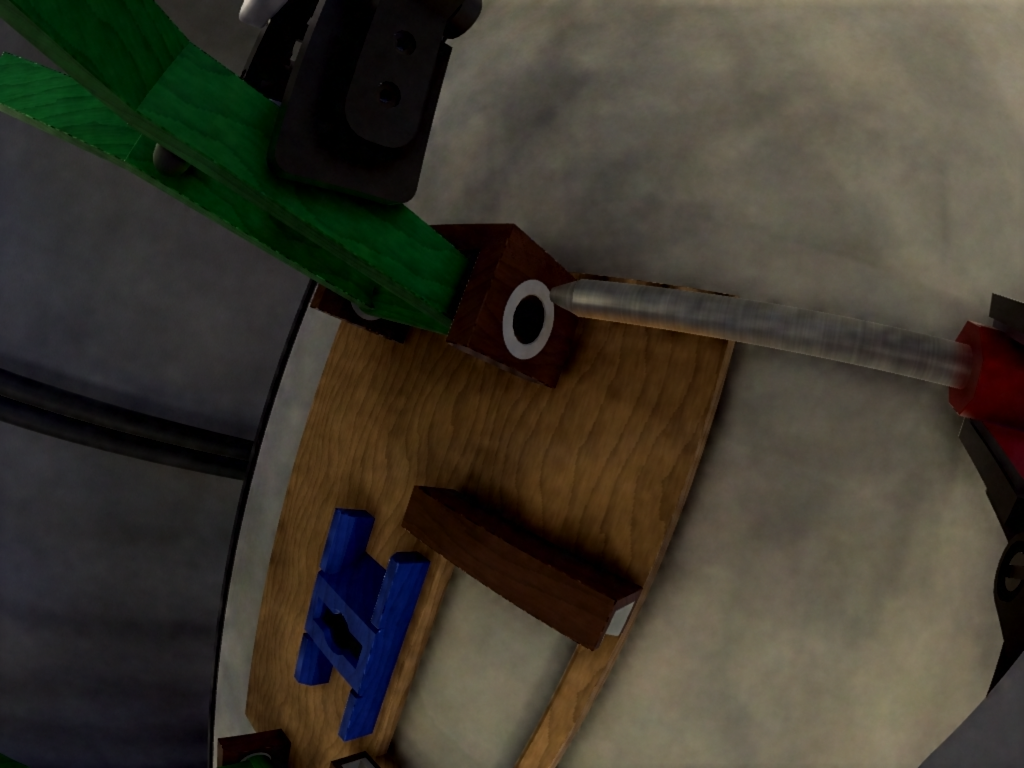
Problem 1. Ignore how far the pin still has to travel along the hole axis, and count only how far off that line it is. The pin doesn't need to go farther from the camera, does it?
Yes, it does.
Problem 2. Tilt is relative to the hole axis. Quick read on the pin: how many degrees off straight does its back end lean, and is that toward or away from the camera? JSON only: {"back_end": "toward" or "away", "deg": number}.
{"back_end": "away", "deg": 6.4}
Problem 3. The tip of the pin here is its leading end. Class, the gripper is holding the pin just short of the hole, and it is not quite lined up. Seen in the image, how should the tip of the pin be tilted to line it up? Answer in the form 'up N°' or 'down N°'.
up 1.9°
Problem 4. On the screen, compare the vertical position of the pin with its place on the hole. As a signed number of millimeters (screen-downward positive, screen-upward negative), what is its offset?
-7 mm
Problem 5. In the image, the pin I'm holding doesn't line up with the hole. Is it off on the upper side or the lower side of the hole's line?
upper
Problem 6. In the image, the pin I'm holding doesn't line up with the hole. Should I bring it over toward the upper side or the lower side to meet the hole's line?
lower
